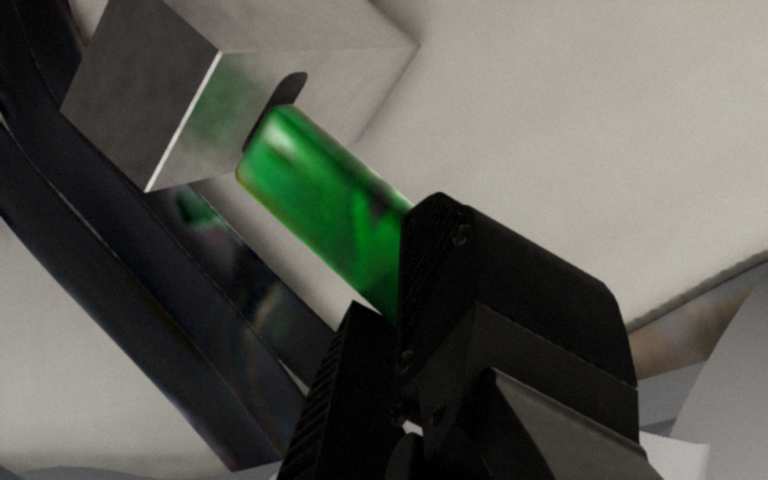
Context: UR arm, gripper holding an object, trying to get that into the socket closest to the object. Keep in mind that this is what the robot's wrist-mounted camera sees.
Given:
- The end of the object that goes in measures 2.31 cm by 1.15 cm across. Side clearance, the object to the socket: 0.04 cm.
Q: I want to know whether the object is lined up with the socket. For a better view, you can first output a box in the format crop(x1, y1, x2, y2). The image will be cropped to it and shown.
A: crop(140, 0, 430, 290)
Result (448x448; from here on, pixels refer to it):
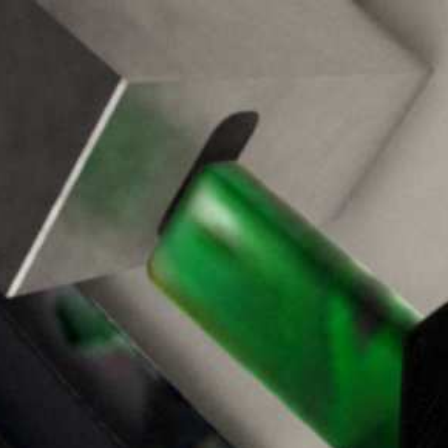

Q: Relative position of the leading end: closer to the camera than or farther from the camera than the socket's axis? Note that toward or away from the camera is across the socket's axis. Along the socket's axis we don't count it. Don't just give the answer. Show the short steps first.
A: Leading end at (184, 211), socket at (208, 175)
Gap along the axis ≈ 1.7 mm
Pushed straight in, it lands at (176, 204)
Its miss has a component of 4.3 px closer to the camera
Scale that way ≈ 2.65 px/mm
Offset = 4.3 / 2.65 = 1.6 mm
Answer: Closer

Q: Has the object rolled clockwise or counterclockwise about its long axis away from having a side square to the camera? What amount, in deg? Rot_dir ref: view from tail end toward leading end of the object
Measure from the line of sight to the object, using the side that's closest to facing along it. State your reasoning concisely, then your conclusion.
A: Across its leading end, its midline runs from (154, 265) to (215, 155)
Square to the camera, that would run from (136, 263) to (231, 160)
So it's rolled about 29° counterclockwise
Answer: 29° counterclockwise

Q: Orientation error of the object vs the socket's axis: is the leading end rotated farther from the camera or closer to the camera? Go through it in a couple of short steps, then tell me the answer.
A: If it were straight, the object would be seen about 67° from end-on
It's seen about 65° from end-on
Its tail end leans 67 - 65 = 2° closer to the camera, so its leading end points farther from the camera
Answer: Farther

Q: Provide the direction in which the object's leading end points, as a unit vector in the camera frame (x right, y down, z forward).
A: [-0.72, -0.65, 0.25]

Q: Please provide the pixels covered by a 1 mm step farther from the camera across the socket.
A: 2.6

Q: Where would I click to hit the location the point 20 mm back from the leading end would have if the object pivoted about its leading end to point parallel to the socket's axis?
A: (278, 296)
